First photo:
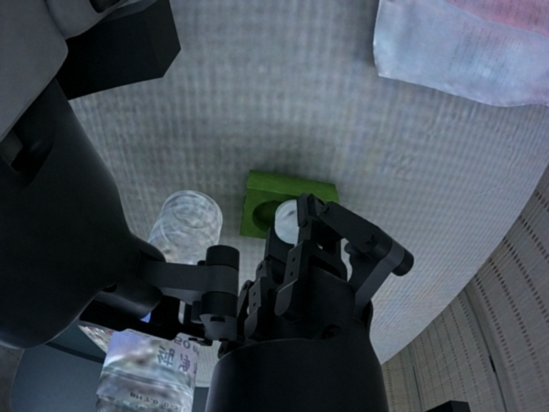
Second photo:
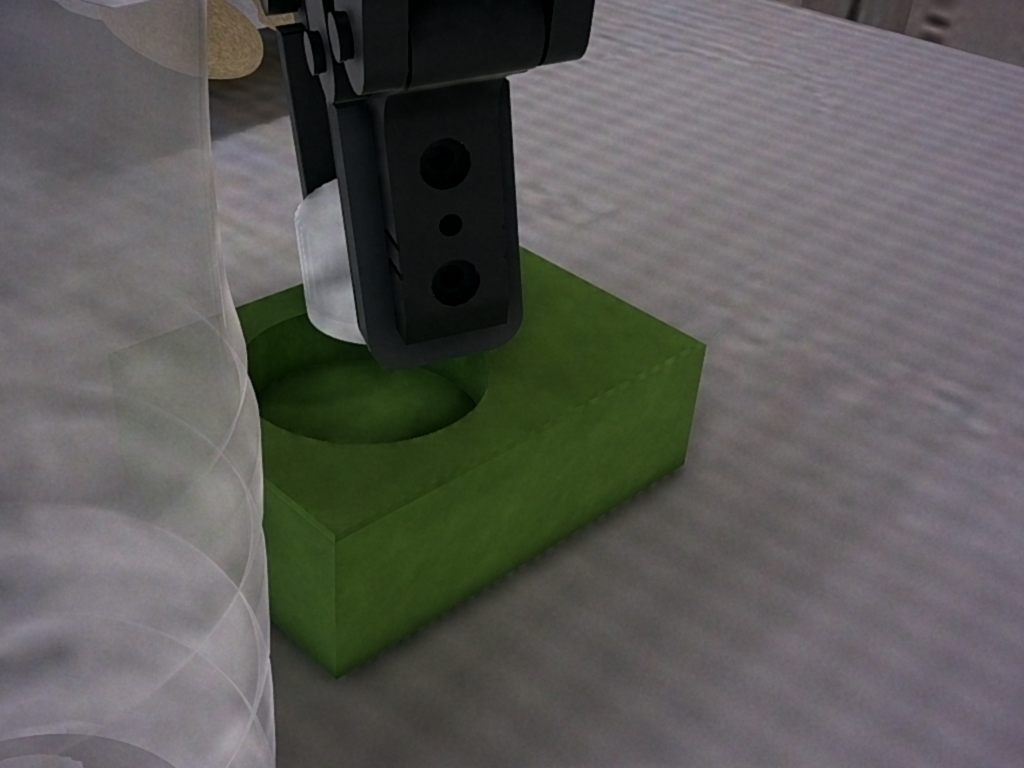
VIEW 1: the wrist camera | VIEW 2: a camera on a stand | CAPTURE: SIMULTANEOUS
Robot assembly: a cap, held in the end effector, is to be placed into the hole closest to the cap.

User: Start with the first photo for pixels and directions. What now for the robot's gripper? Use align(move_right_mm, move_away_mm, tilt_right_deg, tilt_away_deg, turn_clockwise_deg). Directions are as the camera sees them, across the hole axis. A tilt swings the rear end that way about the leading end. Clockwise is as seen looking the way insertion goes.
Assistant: align(-16.2, 3.9, 1, 9, 0)
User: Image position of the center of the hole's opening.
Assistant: (274, 217)
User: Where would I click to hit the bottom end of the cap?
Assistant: (294, 216)
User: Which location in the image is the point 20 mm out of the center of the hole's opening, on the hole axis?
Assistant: (274, 236)
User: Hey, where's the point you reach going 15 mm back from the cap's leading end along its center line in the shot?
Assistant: (295, 227)
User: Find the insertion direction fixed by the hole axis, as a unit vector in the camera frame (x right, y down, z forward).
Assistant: [0.01, -0.64, 0.76]
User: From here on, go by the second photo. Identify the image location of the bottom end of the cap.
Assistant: (408, 297)
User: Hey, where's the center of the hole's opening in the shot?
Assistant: (363, 369)
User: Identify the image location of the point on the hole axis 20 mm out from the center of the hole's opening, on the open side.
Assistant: (364, 244)
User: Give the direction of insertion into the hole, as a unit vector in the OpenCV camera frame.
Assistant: [-0.07, 0.83, 0.55]
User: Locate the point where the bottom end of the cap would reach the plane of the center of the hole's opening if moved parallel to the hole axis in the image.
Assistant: (408, 315)
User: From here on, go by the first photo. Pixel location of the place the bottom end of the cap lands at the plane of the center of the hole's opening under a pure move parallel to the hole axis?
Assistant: (294, 213)
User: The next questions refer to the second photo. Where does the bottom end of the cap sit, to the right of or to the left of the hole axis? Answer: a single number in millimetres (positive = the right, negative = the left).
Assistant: 6.5
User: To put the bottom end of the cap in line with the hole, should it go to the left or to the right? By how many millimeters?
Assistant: Left, 6.5 mm
